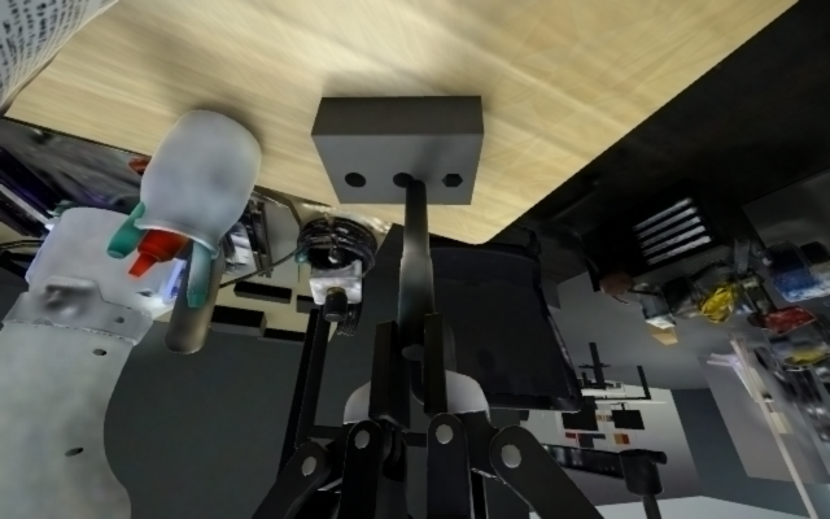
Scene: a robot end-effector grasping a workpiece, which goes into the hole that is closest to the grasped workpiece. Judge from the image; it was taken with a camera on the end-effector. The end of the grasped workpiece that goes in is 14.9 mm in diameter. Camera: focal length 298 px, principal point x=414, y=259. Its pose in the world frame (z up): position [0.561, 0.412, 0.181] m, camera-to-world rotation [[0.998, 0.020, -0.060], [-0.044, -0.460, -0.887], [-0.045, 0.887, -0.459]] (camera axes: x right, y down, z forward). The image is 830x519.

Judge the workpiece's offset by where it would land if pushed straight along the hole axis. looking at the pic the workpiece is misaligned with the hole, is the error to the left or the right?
to the right
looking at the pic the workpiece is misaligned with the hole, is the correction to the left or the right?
to the left
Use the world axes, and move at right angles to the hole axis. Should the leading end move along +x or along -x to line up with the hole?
-x
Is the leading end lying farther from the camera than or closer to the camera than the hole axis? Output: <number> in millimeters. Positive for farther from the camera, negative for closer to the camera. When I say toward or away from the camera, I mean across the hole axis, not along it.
-0.9
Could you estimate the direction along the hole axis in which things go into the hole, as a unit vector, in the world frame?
[0.00, 0.00, -1.00]
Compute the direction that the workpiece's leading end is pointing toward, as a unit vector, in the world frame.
[-0.06, -0.34, -0.94]
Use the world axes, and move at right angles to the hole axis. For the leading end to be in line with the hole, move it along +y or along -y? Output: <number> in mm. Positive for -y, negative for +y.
-0.2
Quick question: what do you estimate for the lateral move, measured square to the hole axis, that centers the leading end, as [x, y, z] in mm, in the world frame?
[-9.9, 0.2, 0.0]
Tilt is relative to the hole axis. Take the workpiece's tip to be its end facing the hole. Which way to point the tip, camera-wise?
Toward the camera.
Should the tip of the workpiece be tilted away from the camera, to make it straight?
No
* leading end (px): x=416, y=188
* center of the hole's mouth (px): x=403, y=180
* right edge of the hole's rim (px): x=414, y=181
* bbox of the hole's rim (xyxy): [392, 172, 414, 187]
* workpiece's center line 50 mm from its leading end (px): x=416, y=228
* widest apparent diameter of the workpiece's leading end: 20 px
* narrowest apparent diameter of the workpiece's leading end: 18 px
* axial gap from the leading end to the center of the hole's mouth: 7.4 mm
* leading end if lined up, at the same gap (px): x=402, y=188
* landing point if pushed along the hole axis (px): x=416, y=180
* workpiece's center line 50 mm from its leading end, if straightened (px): x=412, y=246
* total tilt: 20.2°
